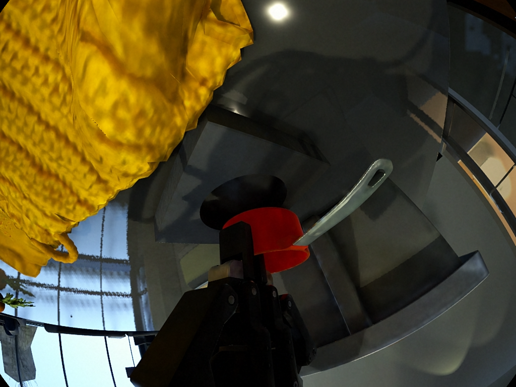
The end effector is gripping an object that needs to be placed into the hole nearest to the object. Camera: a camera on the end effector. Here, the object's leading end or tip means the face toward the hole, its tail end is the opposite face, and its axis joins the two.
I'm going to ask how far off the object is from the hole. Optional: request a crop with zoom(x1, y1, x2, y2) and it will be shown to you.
zoom(170, 120, 340, 290)
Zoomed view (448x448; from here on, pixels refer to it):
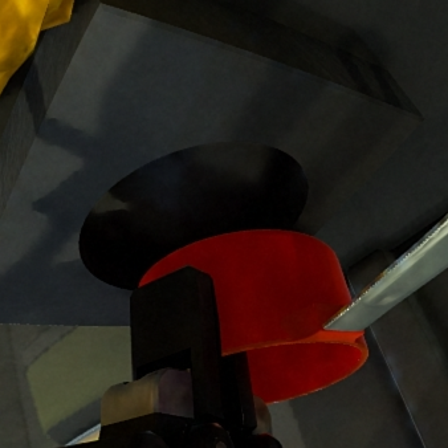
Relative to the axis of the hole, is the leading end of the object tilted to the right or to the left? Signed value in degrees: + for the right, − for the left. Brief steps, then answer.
Leading end at [237, 278]
30 mm back along its center line: [255, 373]
If it were straight, that would be at [273, 367]
The difference has a component of 19.0 px to the left
At about 3.64 px/mm, that's 19.0 / 3.64 = 5.2 mm
Its tail end leans asin(5.2 / 30) = 10° that way, so its leading end points to the right
So: 10
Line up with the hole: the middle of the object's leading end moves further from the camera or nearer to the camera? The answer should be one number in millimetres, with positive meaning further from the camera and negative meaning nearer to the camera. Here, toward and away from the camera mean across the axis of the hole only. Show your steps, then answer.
Leading end at [237, 278], hole at [197, 227]
Gap along the axis ≈ 7.1 mm
Pushed straight in, it lands at [229, 258]
Its miss has a component of 40.9 px further from the camera
Scale that way ≈ 1.81 px/mm
Offset = 40.9 / 1.81 = 22.6 mm
So: -22.6
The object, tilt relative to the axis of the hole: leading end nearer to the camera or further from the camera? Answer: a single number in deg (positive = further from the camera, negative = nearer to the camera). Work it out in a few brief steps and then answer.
If it were straight, the object would be seen about 63° from end-on
It's seen about 64° from end-on
Its tail end leans 64 - 63 = 1° further from the camera, so its leading end points nearer to the camera
So: -1
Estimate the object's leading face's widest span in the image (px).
198
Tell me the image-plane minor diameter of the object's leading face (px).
85
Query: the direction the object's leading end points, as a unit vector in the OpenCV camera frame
[-0.16, -0.81, 0.56]
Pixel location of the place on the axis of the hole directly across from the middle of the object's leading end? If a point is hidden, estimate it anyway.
[205, 248]
